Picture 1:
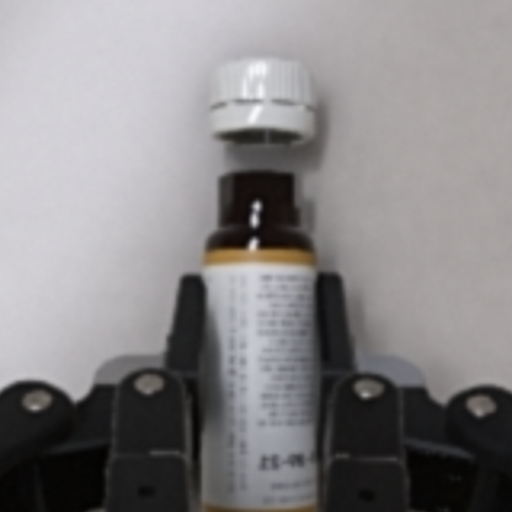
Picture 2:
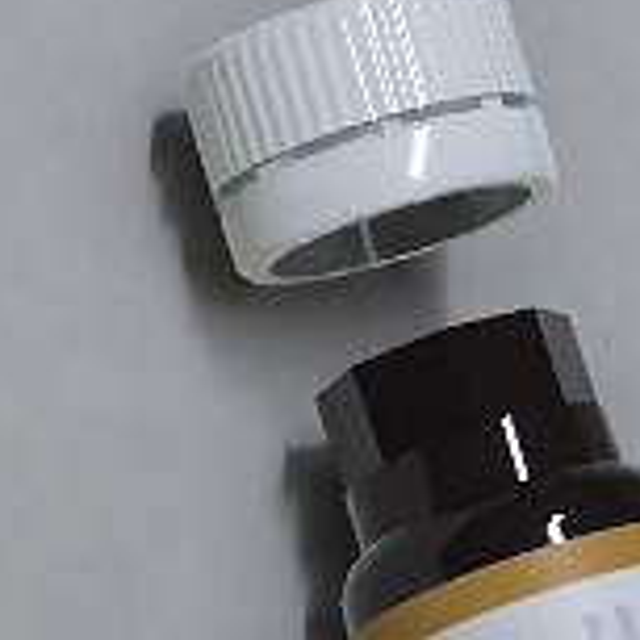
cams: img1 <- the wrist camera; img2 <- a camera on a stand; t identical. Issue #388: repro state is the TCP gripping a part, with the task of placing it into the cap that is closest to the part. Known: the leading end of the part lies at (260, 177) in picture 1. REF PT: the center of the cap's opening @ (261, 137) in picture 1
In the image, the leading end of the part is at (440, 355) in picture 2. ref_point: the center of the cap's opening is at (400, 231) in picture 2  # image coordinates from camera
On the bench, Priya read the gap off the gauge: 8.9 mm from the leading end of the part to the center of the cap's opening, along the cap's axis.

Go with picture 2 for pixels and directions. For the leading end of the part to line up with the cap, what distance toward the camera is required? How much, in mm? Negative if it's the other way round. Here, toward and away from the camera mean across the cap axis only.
-0.3
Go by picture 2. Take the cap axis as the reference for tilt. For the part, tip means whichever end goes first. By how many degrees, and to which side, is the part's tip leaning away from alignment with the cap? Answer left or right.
2 degrees, left
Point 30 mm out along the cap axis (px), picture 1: (260, 277)
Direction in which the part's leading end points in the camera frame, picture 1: [0.00, -0.99, 0.17]
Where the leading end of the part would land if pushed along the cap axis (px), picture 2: (402, 230)
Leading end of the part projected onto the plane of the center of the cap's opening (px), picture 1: (261, 136)
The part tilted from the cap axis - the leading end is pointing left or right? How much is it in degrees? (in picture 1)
0 deg
